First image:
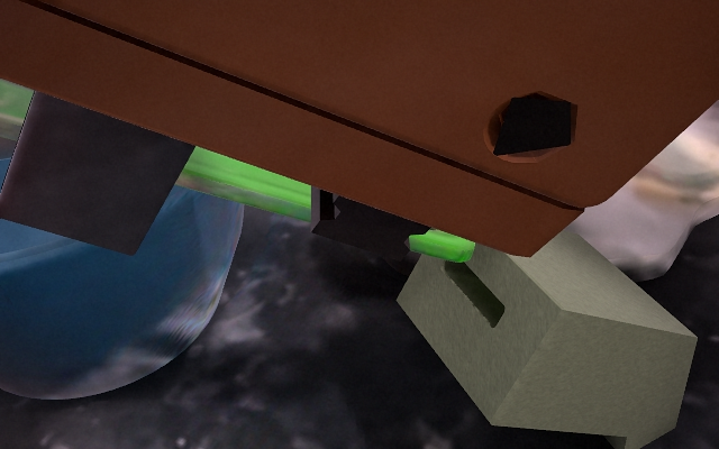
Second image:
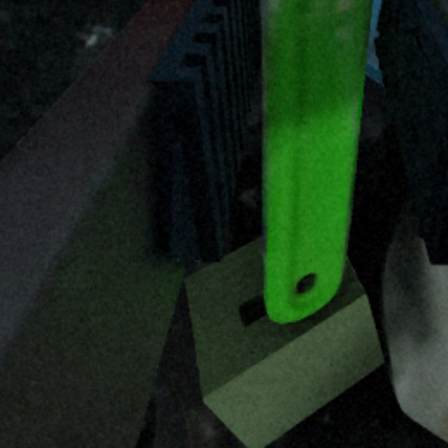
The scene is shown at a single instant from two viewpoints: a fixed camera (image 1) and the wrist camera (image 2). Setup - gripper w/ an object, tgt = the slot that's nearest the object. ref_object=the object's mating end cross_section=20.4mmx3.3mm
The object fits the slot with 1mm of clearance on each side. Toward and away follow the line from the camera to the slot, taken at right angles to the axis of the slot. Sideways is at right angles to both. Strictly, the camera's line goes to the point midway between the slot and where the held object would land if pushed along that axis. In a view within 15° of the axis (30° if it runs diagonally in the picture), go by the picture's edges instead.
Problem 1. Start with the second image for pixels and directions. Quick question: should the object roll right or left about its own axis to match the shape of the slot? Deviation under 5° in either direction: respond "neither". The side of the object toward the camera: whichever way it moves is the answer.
neither

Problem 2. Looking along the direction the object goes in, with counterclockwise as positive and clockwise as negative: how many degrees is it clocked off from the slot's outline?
3°

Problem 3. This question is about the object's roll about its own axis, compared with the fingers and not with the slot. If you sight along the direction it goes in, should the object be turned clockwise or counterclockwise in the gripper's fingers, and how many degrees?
Clockwise, 26 degrees

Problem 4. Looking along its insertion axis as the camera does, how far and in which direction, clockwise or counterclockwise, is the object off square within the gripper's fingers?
It's 26° counterclockwise off square in the fingers.

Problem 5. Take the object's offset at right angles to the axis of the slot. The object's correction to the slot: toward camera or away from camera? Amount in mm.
Away from camera, 8 mm.

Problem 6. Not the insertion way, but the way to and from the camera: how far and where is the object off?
8 mm too close to the camera

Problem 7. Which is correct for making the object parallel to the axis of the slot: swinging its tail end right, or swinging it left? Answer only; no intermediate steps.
Left

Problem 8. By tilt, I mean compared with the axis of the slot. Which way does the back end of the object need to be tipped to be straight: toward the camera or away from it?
The back end needs to be tipped toward the camera.

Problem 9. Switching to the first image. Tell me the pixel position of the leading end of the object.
(470, 243)

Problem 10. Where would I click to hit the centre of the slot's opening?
(471, 287)

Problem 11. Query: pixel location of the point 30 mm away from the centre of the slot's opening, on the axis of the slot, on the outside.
(354, 262)

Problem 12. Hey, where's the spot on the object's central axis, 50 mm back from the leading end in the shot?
(236, 175)

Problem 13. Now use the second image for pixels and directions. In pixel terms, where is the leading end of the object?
(304, 311)

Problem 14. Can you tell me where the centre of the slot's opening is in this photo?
(281, 292)

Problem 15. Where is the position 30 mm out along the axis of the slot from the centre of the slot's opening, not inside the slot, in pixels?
(249, 226)

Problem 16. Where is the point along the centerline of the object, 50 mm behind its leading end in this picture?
(313, 137)

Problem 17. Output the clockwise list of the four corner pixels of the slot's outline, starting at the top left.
(237, 306), (316, 259), (325, 278), (242, 329)

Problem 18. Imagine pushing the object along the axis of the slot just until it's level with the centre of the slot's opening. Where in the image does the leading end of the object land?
(306, 316)

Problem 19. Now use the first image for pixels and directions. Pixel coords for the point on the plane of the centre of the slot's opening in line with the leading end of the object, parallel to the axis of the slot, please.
(480, 246)

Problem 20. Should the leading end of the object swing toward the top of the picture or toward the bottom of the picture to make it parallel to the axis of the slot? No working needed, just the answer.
Up

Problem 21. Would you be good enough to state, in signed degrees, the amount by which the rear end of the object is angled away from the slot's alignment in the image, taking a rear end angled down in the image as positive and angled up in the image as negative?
-3°

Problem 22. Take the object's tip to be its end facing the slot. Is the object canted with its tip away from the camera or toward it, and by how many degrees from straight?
Tip toward the camera, 18°

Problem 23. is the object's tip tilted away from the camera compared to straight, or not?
no
